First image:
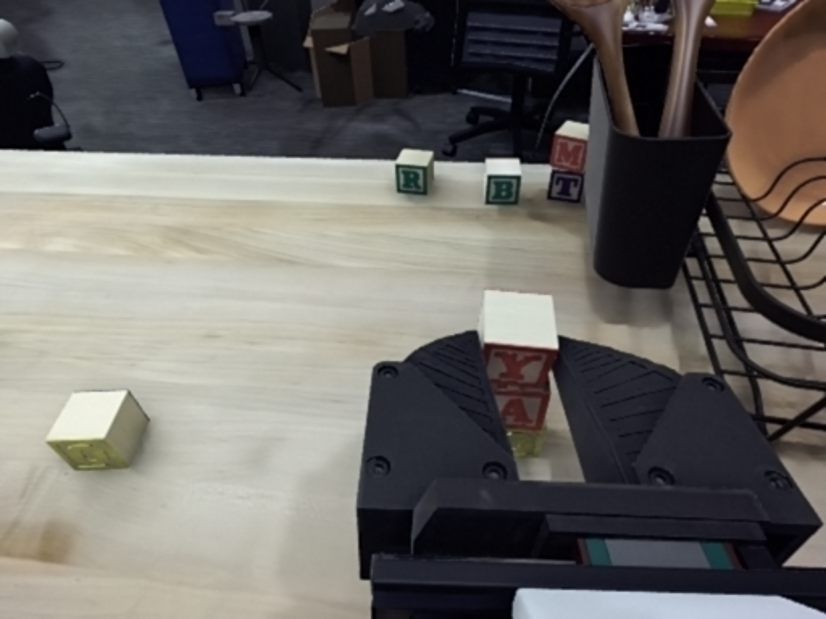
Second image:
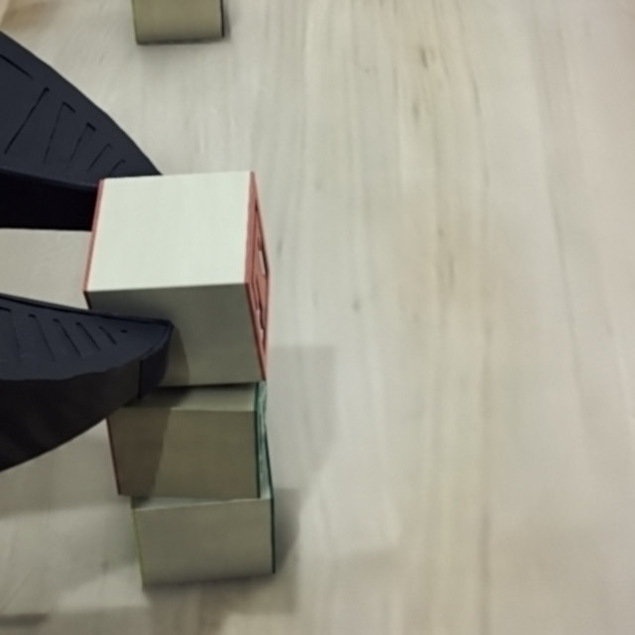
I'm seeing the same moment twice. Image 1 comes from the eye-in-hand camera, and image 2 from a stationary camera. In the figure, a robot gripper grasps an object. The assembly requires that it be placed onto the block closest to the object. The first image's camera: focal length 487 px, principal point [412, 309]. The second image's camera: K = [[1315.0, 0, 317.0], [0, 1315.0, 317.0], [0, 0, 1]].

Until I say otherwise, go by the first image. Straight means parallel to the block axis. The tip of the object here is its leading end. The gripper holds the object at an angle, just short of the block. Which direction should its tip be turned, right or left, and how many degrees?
Right, 4.6 degrees
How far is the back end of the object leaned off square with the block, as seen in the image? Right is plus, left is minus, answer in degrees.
4.6°
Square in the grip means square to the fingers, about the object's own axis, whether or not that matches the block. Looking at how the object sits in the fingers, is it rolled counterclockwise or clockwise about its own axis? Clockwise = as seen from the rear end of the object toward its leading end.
Clockwise
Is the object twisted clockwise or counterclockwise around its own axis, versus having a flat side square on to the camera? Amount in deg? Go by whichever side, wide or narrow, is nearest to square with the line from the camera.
Counterclockwise, 14.6°
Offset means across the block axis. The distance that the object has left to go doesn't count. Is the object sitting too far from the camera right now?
Yes
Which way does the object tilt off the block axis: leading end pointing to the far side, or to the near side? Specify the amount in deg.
Far side, 4.5°
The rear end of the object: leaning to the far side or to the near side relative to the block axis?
Near side
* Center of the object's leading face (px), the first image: [507, 358]
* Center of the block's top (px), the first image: [516, 365]
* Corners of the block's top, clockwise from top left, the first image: [484, 339], [546, 343], [551, 394], [483, 389]
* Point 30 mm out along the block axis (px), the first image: [524, 318]
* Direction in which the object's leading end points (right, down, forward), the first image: [-0.02, 0.66, 0.75]
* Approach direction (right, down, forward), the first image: [0.03, 0.73, 0.69]
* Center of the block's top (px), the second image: [187, 353]
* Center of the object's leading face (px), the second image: [194, 328]
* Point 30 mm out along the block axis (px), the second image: [177, 243]
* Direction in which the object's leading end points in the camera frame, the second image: [0.08, 0.65, 0.76]
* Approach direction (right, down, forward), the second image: [-0.01, 0.70, 0.72]
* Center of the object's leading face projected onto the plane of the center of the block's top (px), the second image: [195, 339]
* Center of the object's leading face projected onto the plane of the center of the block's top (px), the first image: [507, 362]
